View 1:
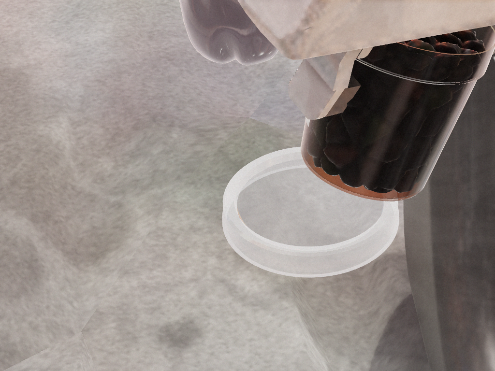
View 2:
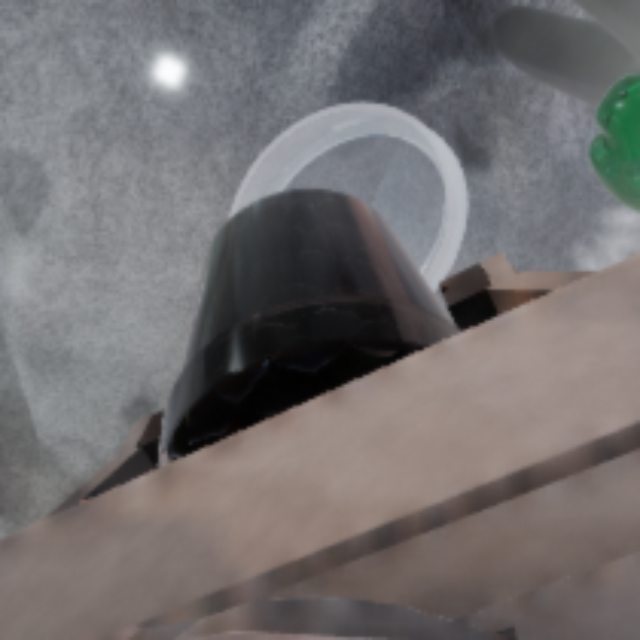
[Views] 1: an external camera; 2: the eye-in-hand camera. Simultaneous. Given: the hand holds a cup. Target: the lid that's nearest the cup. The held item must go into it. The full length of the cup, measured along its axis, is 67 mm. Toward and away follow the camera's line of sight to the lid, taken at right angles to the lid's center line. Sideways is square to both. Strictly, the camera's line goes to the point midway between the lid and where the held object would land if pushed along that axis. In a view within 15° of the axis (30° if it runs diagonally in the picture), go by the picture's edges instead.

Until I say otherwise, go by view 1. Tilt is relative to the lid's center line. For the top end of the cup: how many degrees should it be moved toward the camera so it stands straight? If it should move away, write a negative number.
+10°
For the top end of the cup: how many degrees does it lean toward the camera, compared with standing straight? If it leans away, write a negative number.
-10°
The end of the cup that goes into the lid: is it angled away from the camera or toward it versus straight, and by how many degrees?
Toward the camera, 10°
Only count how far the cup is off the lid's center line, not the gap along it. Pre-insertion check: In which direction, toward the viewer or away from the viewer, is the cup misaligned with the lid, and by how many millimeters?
Away from the viewer, 7.2 mm
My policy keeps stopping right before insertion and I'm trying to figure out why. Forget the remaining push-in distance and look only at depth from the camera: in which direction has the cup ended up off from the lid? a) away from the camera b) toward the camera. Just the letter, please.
a
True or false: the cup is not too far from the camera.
False
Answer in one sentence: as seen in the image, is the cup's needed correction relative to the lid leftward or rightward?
Its needed correction is leftward.
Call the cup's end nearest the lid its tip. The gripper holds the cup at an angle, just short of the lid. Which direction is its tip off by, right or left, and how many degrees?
Left, 16 degrees
